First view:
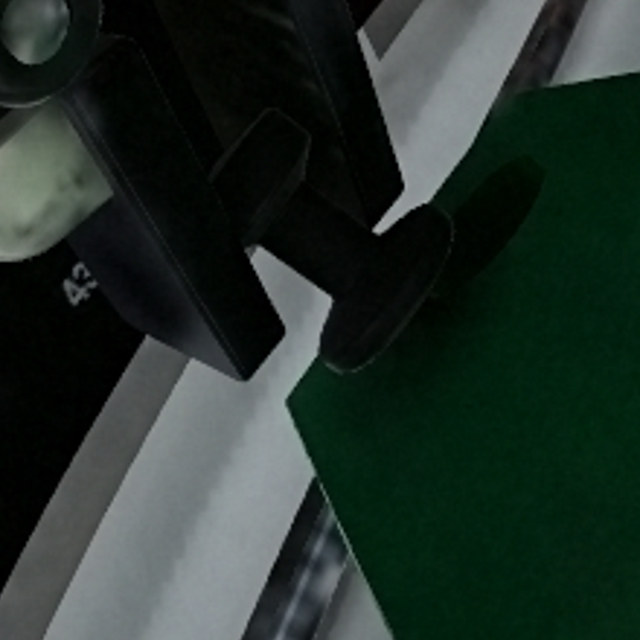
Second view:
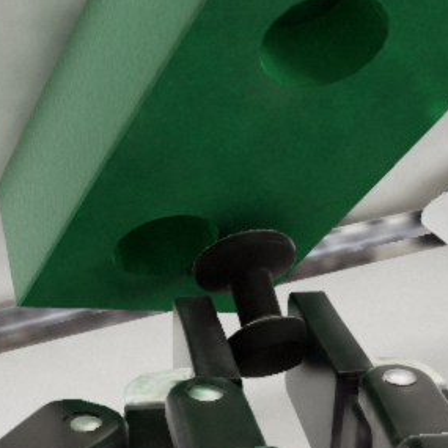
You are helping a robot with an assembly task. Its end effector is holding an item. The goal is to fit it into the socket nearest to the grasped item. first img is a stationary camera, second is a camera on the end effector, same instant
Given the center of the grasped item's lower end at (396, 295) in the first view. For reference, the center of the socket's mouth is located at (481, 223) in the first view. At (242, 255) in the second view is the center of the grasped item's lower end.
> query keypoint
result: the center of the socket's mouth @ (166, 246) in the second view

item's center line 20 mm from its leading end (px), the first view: (239, 181)
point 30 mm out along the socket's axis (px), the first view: (272, 54)
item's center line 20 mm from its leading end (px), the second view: (270, 351)
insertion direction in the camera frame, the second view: [-0.18, -0.89, 0.41]
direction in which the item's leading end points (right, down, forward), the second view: [-0.18, -0.91, 0.37]
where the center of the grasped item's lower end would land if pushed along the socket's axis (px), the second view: (235, 234)
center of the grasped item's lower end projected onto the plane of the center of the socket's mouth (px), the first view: (431, 321)

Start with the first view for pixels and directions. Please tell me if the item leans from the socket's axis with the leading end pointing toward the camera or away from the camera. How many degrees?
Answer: toward, 2°

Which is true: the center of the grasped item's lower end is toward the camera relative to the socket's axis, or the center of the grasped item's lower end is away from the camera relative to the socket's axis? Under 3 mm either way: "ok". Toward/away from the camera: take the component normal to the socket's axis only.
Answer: toward

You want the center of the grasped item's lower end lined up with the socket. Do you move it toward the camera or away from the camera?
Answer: away

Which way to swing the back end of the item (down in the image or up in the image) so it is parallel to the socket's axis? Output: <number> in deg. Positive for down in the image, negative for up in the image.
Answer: -1

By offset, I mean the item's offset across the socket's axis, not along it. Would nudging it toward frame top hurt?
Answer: No

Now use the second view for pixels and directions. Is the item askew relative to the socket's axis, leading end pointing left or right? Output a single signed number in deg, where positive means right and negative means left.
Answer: 1
